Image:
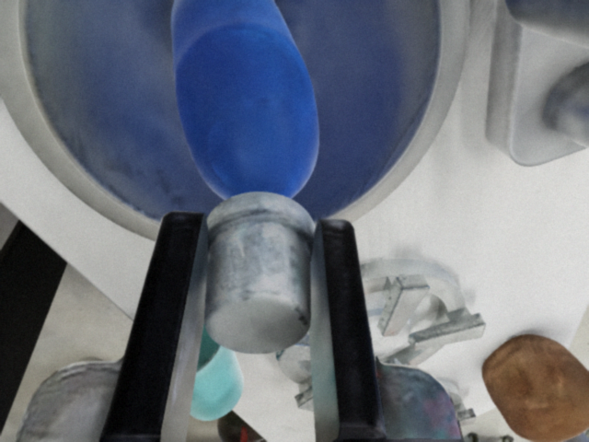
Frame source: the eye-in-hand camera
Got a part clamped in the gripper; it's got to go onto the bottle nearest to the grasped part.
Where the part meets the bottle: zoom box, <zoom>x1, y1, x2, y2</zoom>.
<zoom>100, 90, 370, 360</zoom>
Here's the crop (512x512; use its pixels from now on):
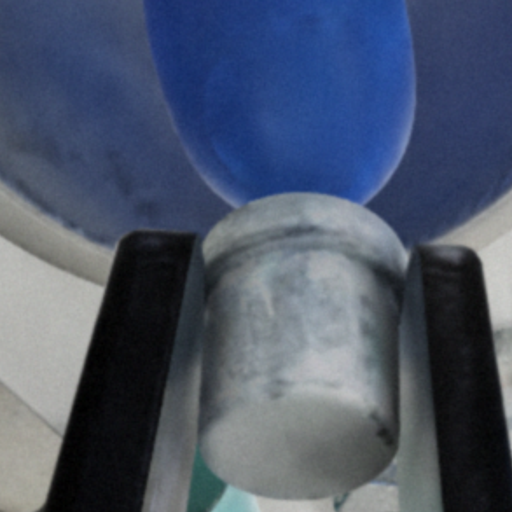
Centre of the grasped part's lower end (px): (303, 275)
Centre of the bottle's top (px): (307, 158)
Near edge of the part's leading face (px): (284, 191)
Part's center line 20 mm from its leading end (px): (300, 413)
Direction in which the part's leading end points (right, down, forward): [-0.05, -0.65, 0.76]
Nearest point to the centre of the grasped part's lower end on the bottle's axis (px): (329, 252)
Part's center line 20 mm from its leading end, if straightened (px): (327, 409)
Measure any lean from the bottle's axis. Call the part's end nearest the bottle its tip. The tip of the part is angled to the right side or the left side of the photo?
It is angled to the right side.
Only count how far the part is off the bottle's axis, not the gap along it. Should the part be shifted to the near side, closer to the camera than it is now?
Yes
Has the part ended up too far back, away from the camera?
Yes
